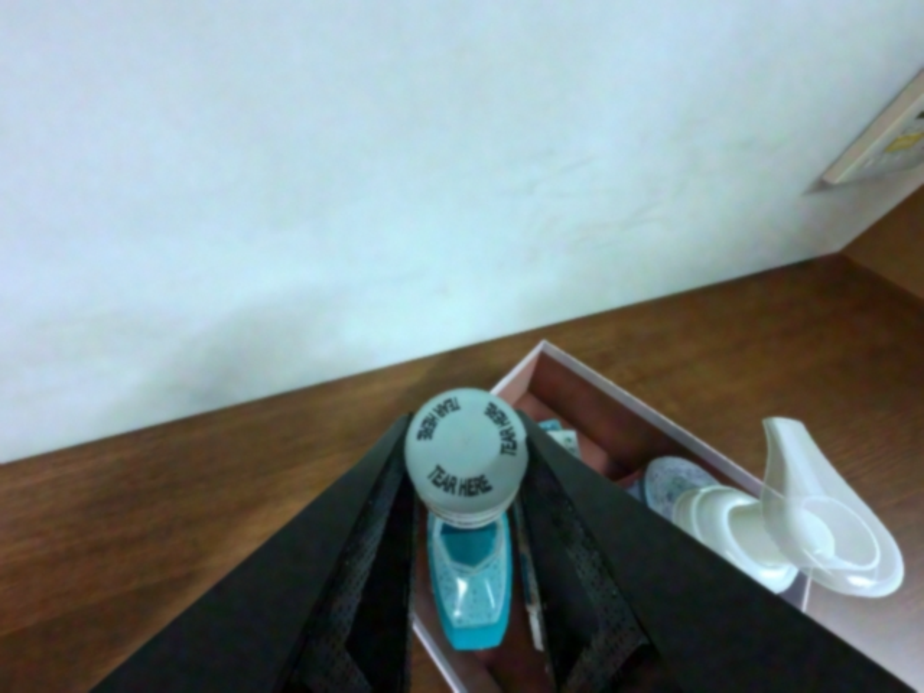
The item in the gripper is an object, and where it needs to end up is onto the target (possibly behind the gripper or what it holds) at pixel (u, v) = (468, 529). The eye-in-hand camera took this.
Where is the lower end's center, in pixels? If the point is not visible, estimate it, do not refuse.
(467, 473)
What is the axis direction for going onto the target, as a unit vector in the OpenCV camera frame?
[0.02, 0.58, 0.81]
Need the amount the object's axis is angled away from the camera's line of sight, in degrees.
13
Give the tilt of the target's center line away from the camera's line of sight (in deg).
3
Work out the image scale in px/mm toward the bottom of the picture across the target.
3.2
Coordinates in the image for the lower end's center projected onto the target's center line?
(469, 524)
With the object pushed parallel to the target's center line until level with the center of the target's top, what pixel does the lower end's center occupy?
(467, 485)
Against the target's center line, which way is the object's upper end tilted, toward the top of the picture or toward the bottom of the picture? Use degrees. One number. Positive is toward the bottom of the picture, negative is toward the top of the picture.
-1
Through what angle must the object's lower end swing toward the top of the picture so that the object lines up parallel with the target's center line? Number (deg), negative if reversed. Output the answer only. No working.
1
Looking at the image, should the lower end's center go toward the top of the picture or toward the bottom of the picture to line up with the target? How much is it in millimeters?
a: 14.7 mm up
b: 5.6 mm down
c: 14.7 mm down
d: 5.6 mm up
c
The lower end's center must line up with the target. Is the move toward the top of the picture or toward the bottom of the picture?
down
